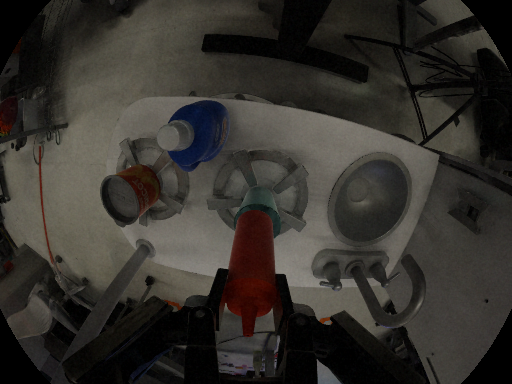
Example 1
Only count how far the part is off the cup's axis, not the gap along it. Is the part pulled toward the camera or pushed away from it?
pulled
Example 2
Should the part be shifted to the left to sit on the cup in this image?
No
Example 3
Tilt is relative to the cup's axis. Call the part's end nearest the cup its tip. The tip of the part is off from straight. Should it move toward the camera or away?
away
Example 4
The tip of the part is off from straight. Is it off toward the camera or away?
toward
